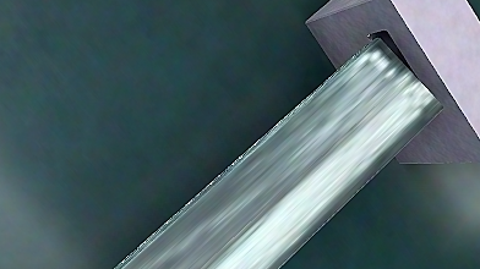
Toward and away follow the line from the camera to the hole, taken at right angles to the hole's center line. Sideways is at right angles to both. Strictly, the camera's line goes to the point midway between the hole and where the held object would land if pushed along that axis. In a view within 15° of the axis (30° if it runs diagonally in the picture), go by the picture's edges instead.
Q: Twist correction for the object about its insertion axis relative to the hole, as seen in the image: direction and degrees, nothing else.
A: clockwise 14°
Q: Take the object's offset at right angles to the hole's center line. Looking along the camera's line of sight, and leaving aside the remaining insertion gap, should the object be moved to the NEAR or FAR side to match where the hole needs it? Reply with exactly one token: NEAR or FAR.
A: FAR
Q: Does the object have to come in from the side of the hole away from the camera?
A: No
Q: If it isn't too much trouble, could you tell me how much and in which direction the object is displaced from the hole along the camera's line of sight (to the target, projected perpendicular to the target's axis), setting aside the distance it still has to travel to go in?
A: 3 mm toward the camera
